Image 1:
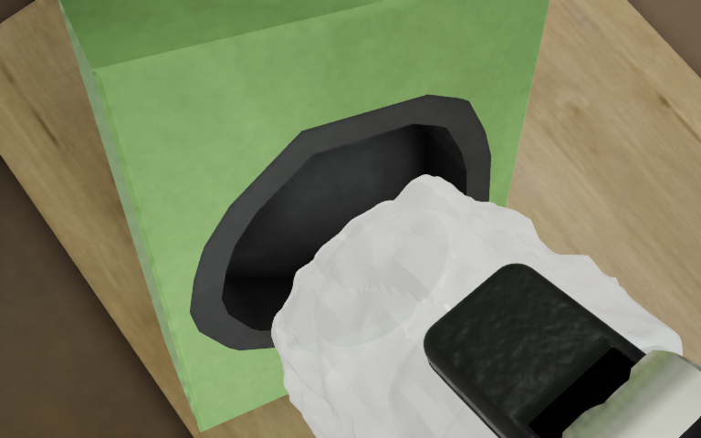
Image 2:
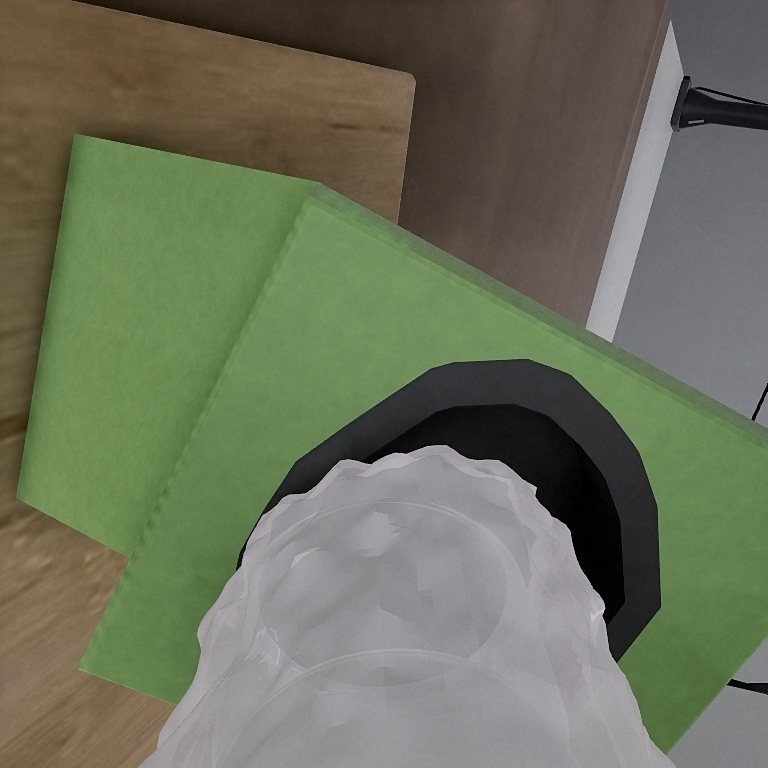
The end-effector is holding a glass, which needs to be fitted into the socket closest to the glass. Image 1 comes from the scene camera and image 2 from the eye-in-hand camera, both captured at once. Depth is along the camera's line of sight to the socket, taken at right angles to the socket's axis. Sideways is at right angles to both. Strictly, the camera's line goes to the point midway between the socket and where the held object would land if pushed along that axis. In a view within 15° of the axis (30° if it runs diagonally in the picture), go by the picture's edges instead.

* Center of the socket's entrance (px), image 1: (354, 240)
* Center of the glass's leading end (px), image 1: (375, 278)
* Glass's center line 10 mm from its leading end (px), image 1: (402, 304)
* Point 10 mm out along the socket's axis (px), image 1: (376, 269)
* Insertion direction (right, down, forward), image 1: [-0.46, -0.60, 0.65]
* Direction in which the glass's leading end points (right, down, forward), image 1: [-0.56, -0.52, 0.65]
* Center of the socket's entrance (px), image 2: (458, 581)
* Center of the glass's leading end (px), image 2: (399, 591)
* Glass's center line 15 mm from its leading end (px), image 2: (406, 671)
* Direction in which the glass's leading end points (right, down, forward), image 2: [-0.04, -0.44, 0.90]
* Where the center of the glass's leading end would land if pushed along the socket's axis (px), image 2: (397, 574)
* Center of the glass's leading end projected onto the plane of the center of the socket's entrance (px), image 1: (366, 264)
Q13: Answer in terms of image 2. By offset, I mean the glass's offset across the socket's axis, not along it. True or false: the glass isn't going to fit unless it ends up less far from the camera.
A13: False
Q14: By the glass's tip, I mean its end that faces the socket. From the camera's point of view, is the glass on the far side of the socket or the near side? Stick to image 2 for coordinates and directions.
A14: The near side
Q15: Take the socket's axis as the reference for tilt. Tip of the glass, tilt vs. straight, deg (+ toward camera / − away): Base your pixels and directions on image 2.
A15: 7°
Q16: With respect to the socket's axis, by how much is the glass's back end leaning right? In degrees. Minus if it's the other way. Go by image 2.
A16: -1
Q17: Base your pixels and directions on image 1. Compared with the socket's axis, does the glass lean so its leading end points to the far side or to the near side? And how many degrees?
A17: 0°
